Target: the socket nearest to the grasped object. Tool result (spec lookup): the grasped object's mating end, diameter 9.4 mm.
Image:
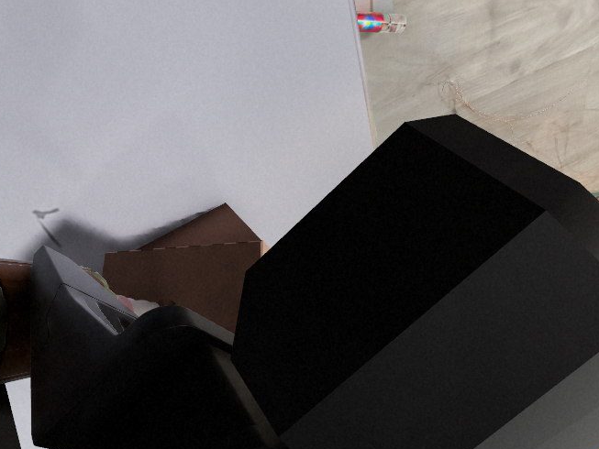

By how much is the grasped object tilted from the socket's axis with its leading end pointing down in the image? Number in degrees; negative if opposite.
-11

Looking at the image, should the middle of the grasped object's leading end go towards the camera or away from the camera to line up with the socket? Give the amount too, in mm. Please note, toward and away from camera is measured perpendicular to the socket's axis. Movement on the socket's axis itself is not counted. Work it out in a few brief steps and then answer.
Leading end at [153, 310], socket at [163, 315]
Gap along the axis ≈ 5.4 mm
Pushed straight in, it lands at [159, 313]
Its miss has a component of 5.0 px away from the camera
Scale that way ≈ 1.97 px/mm
Offset = 5.0 / 1.97 = 2.5 mm
So: 2.5 mm towards

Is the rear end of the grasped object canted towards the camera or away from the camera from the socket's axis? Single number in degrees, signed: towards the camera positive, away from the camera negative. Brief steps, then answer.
Leading end at [153, 310]
50 mm back along its center line: [95, 314]
If it were straight, that would be at [87, 277]
The difference has a component of 21.0 px towards the camera
At about 2.24 px/mm, that's 21.0 / 2.24 = 9.4 mm
Its rear end leans asin(9.4 / 50) = 11° that way, so its leading end points away from the camera
So: 11
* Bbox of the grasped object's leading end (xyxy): [144, 301, 161, 320]
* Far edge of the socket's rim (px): [151, 308]
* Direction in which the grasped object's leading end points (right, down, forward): [0.38, 0.13, 0.91]
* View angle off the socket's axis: 31°
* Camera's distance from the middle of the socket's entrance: 23.9 cm
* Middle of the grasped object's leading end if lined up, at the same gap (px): [158, 312]
